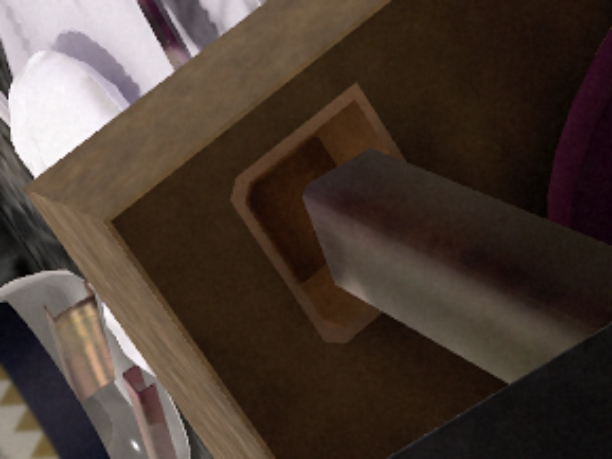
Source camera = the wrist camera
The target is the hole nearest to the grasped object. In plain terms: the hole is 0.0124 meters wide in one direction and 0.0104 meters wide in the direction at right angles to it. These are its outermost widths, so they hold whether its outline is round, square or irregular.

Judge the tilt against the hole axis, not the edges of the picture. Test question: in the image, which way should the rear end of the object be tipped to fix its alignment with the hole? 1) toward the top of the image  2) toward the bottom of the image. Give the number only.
1
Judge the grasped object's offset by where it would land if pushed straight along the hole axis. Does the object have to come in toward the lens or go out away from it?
out
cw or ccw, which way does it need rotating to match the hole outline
ccw
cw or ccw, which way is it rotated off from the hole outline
cw
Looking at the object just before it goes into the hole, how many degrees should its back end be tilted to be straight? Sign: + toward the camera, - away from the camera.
+6.3°
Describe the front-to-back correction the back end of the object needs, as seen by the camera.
Leaning toward the camera
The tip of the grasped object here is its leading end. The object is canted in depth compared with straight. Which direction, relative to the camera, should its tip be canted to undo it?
Away from the camera
